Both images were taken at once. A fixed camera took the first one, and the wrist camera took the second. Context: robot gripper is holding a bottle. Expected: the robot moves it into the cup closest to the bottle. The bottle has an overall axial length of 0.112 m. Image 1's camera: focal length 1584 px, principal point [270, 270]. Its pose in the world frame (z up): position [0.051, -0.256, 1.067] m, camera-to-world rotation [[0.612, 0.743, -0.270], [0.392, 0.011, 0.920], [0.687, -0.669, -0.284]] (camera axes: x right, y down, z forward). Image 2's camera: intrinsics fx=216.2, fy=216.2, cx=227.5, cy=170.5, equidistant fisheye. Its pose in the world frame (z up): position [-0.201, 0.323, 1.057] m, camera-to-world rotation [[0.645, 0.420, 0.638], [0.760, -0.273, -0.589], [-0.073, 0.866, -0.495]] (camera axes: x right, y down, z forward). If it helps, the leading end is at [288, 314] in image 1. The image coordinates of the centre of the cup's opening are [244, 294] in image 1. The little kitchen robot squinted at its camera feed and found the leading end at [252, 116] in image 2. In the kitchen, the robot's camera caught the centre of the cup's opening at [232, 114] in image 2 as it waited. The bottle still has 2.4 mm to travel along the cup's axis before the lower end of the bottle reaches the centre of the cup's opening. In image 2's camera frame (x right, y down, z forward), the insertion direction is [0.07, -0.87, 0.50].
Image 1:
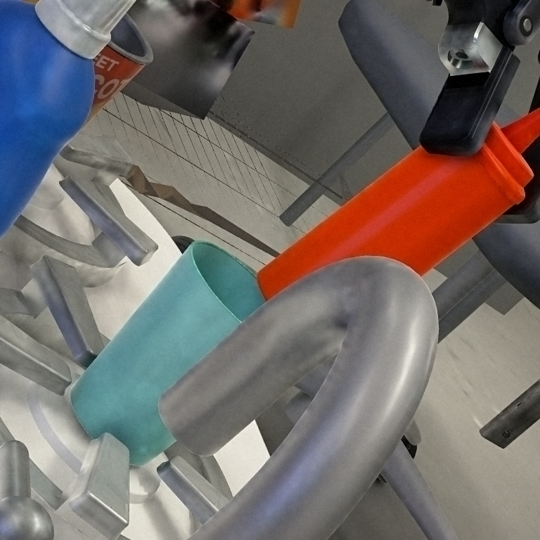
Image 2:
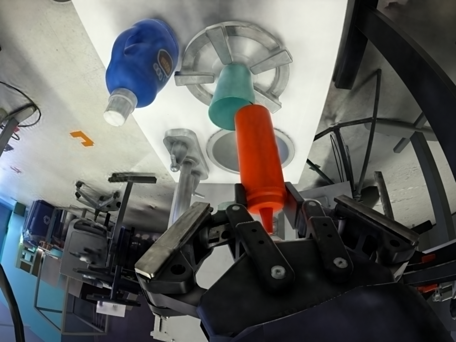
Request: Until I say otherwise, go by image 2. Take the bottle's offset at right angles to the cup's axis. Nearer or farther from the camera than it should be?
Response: nearer
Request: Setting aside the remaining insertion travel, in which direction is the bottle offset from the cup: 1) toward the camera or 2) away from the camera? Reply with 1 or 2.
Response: 1
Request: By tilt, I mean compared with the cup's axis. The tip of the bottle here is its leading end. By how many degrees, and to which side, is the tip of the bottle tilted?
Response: 7° to the left
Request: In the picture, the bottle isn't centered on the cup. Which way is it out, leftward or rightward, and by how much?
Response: Rightward, 18.9 mm
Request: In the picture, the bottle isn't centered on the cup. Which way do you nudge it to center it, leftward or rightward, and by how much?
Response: Leftward, 18.9 mm
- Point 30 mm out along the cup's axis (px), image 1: [307, 233]
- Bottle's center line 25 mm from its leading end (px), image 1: [346, 269]
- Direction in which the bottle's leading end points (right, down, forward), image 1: [-0.77, 0.60, 0.22]
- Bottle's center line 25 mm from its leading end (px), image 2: [255, 136]
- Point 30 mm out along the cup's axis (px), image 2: [230, 138]
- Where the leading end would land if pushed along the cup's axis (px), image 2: [252, 115]
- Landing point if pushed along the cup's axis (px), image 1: [283, 319]
